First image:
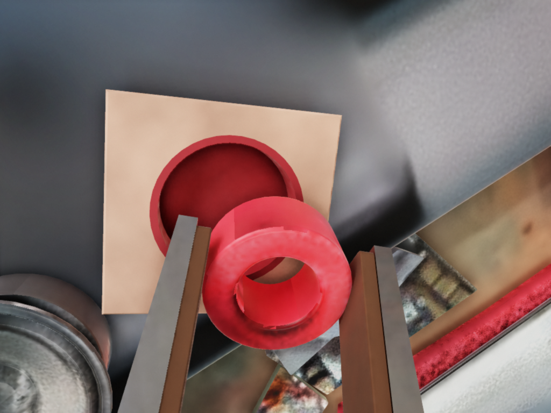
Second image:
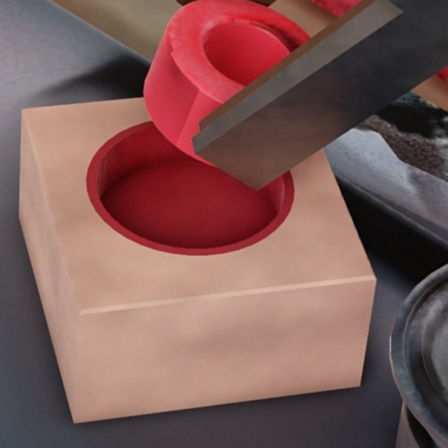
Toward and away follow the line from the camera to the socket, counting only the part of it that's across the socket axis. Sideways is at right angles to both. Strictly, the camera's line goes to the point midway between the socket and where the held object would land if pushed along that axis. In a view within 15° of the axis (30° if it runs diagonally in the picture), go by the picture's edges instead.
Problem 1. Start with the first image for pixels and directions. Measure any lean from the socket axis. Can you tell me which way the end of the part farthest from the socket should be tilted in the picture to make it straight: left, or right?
Right

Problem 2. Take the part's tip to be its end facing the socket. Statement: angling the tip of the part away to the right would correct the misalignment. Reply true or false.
false

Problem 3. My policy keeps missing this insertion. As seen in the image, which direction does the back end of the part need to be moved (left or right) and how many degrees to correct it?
Right, 12 degrees

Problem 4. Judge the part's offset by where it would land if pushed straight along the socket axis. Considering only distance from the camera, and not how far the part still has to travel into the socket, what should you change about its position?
Move it closer to the camera

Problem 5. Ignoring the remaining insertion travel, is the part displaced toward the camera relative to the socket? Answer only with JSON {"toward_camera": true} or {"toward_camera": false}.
{"toward_camera": false}

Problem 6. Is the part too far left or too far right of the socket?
right

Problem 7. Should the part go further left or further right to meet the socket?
left

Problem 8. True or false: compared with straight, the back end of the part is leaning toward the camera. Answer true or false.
false

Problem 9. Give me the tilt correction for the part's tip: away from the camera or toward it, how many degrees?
Away from the camera, 8°

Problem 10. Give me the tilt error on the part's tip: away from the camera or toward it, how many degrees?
Toward the camera, 8°
